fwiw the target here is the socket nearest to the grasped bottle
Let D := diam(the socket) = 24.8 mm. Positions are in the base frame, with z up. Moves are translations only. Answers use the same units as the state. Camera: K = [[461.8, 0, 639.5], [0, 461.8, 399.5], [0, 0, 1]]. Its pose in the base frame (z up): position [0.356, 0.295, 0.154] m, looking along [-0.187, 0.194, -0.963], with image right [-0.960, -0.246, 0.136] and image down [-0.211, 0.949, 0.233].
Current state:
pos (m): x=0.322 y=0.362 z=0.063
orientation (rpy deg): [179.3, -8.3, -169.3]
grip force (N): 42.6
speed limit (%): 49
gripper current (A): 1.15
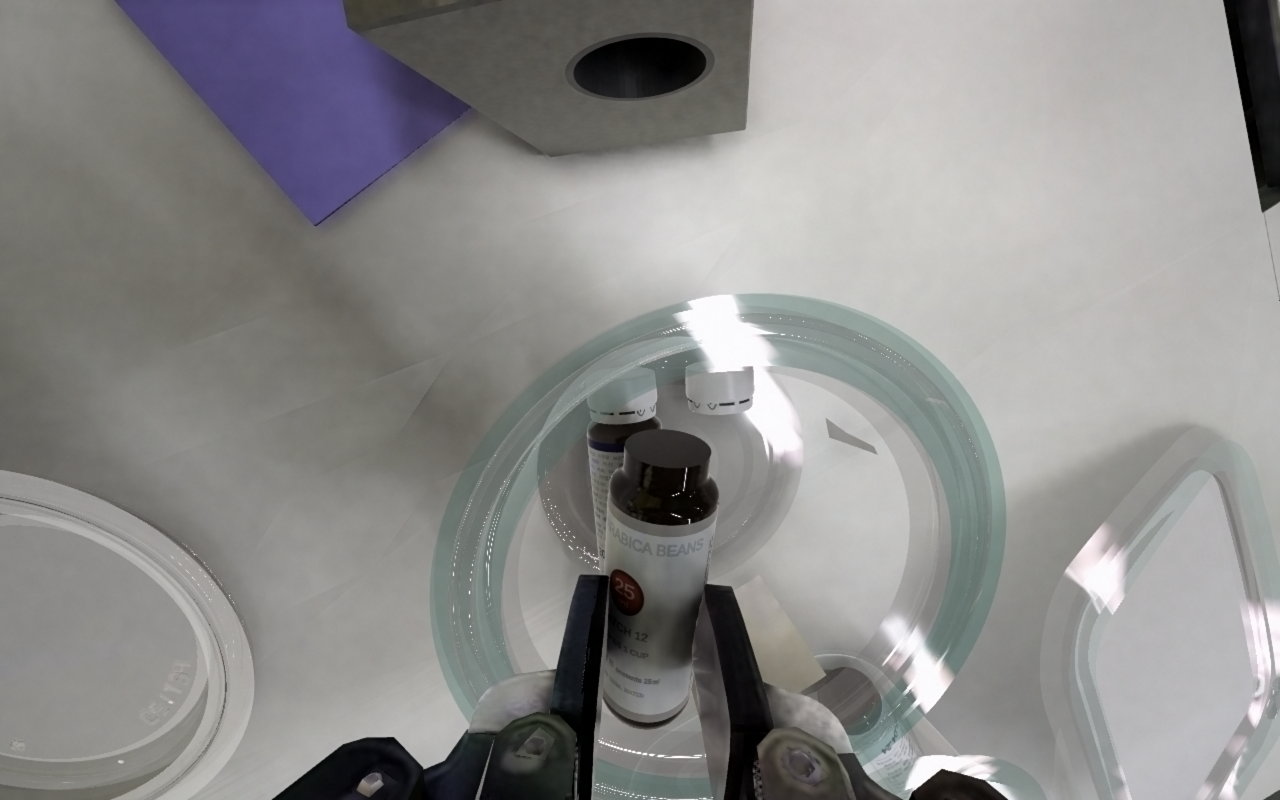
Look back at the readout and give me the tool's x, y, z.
x=0.322 y=0.362 z=0.063
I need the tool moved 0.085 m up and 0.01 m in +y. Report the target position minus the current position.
x=0.000 y=0.010 z=0.085
